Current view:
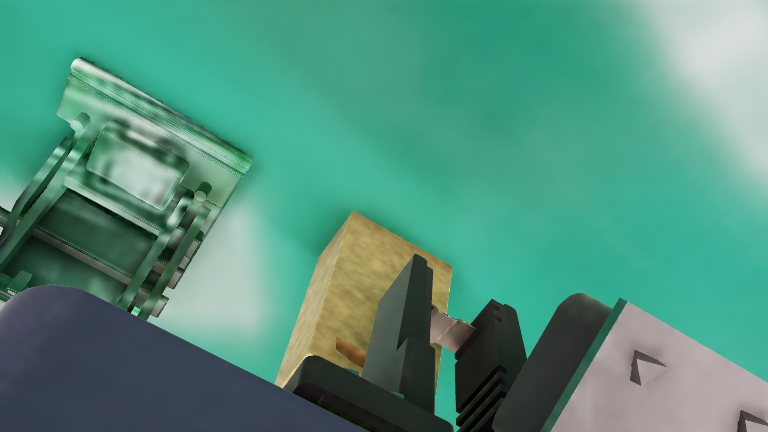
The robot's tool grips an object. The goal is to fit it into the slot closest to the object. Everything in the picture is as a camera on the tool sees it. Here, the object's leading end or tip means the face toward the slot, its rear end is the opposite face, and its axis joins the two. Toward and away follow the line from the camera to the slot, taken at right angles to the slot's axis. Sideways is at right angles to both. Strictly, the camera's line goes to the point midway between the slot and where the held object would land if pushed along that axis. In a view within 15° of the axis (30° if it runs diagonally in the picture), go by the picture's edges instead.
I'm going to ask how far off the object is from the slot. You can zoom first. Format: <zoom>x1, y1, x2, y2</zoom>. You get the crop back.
<zoom>330, 250, 510, 430</zoom>
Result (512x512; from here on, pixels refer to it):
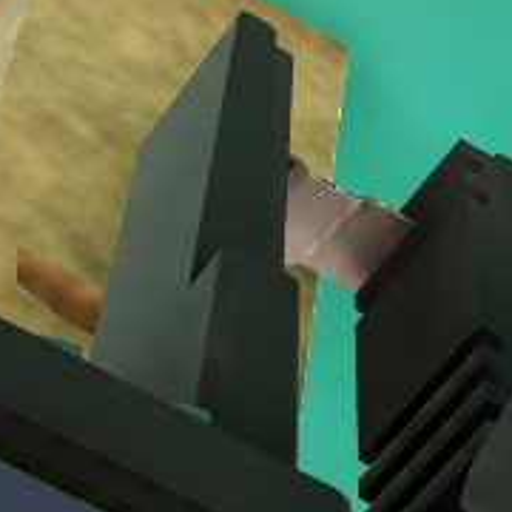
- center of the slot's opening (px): (107, 317)
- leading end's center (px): (276, 245)
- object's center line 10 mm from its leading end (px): (340, 179)

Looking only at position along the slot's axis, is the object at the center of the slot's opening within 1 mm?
no
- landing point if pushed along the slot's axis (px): (172, 351)

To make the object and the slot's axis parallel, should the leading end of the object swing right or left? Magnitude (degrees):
0 degrees
